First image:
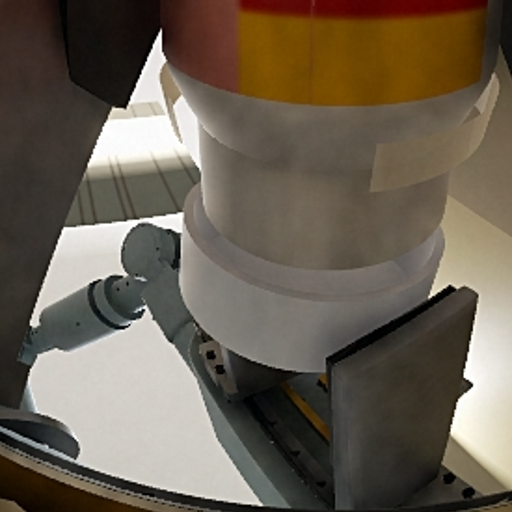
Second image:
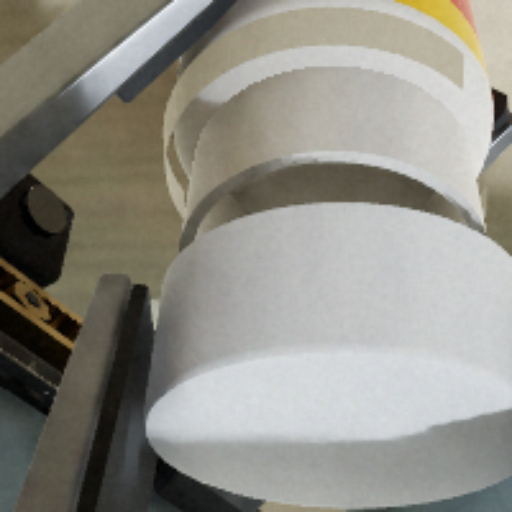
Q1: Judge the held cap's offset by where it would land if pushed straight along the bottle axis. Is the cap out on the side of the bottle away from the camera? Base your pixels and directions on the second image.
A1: Yes

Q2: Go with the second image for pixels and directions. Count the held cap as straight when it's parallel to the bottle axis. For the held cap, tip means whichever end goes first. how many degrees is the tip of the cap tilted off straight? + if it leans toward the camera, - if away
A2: +8°

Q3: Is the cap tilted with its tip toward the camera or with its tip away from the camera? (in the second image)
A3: It's tilted 8° with its tip toward the camera.

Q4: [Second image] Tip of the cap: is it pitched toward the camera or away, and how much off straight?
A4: Toward, 8°

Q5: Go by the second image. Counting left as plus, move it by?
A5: 1 mm

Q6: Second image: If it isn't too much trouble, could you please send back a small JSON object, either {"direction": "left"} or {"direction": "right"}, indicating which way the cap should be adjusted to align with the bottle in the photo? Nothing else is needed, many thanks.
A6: {"direction": "left"}

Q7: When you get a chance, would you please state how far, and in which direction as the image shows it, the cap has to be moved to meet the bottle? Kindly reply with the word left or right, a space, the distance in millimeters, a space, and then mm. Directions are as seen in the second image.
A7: left 1 mm
